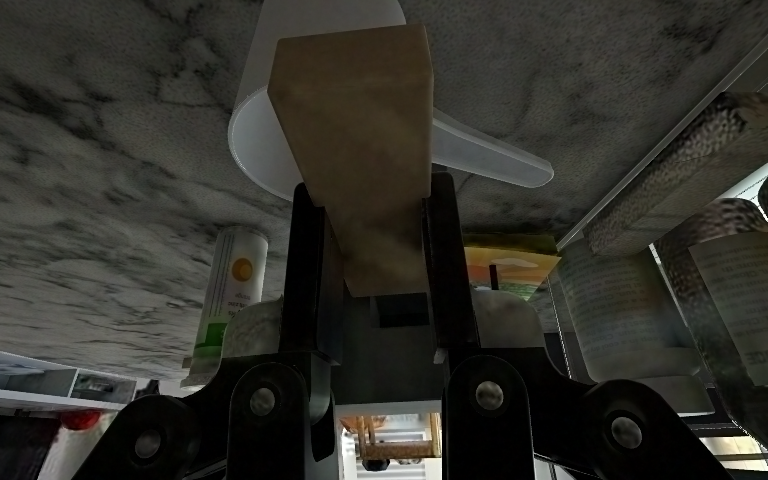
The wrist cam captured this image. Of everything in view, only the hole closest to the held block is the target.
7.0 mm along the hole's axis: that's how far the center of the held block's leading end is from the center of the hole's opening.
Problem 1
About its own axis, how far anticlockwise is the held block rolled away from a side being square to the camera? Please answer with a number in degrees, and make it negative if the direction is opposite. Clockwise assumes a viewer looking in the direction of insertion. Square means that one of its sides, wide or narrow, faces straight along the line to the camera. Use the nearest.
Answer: -6.7
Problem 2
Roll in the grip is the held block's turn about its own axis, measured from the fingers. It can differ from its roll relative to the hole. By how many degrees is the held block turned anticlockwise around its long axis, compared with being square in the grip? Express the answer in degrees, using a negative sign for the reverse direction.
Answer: 0.6
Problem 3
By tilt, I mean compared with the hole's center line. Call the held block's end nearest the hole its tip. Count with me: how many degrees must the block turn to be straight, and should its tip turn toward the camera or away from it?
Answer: 3.4 degrees, away from the camera.
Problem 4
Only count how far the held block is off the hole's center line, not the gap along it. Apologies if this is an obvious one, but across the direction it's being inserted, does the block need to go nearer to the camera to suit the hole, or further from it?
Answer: nearer
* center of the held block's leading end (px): (388, 275)
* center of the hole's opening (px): (408, 302)
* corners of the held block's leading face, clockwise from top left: (351, 259), (424, 253), (428, 292), (351, 298)
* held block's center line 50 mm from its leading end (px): (369, 168)
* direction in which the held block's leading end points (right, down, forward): [0.09, 0.53, 0.84]
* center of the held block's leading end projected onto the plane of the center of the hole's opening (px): (390, 283)
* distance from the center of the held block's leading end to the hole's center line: 9.3 mm
